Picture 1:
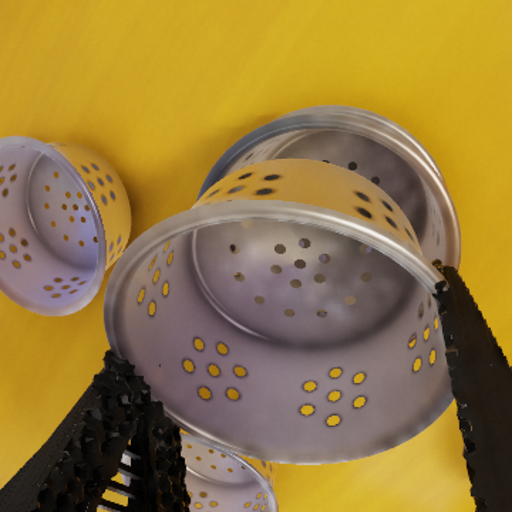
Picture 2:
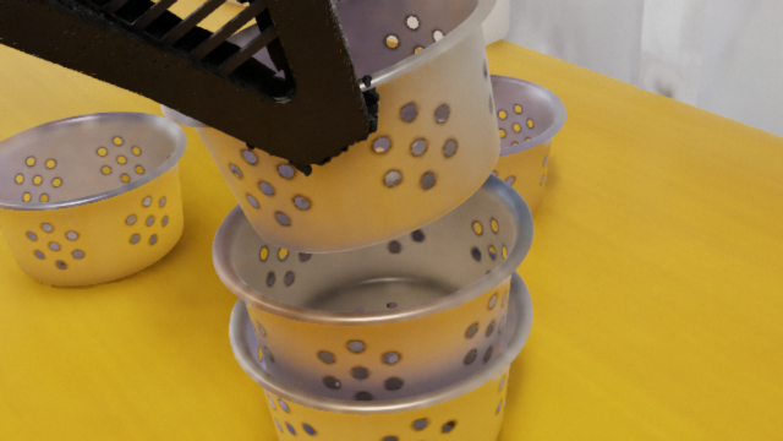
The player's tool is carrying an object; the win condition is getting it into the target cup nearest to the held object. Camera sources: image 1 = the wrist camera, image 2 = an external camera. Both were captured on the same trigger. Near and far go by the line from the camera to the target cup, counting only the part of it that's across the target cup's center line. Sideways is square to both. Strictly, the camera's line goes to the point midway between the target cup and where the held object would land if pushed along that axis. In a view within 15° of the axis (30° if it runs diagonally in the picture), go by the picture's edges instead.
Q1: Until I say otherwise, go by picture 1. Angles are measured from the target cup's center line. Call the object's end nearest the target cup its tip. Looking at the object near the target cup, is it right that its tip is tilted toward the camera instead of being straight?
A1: Yes

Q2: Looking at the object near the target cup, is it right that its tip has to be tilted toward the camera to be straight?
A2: No

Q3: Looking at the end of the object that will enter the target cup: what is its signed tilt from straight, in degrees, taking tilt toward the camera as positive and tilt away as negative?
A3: 11°

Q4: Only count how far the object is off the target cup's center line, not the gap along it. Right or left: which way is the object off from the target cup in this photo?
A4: It's off to the left.

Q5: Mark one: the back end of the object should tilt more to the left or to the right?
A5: left

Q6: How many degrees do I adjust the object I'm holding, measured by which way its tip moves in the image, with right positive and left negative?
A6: 8°
